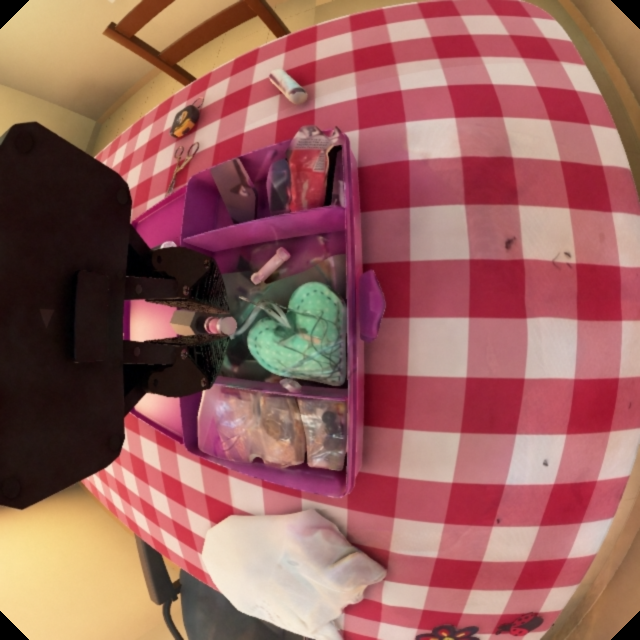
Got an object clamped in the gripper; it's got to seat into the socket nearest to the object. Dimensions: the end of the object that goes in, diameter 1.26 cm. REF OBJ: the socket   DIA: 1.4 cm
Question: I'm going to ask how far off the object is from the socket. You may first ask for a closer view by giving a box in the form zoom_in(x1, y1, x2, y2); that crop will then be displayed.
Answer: zoom_in(170, 280, 270, 380)
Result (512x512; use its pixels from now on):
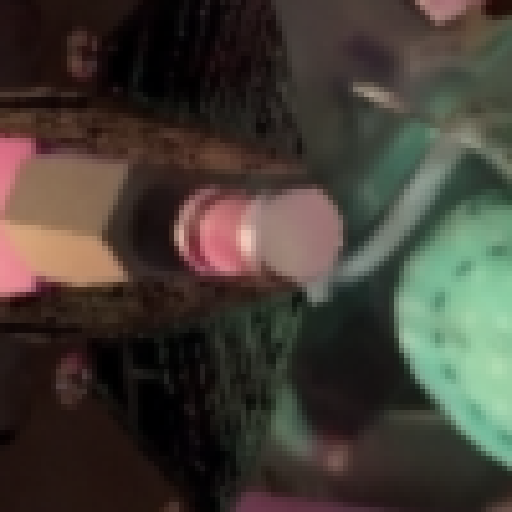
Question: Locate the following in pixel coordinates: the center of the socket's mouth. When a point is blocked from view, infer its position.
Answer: [169, 227]
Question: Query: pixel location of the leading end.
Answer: [215, 231]
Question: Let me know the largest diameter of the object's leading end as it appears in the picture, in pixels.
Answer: 87
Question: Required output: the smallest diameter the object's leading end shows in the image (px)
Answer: 81
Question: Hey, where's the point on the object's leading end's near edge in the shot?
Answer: [174, 225]
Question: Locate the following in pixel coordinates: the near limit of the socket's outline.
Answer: [129, 221]
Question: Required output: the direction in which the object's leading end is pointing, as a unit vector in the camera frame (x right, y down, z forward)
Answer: [-0.59, -0.04, 0.81]
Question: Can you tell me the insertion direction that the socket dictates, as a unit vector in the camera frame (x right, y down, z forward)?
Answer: [-0.78, -0.05, 0.62]
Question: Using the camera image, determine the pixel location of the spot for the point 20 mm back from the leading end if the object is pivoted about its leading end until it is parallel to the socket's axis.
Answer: [291, 241]
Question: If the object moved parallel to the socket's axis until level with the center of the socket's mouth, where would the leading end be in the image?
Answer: [159, 223]
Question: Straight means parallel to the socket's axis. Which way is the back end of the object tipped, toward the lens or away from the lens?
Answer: Toward the lens
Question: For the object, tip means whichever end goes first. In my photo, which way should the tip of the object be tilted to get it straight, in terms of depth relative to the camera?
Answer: Toward the camera
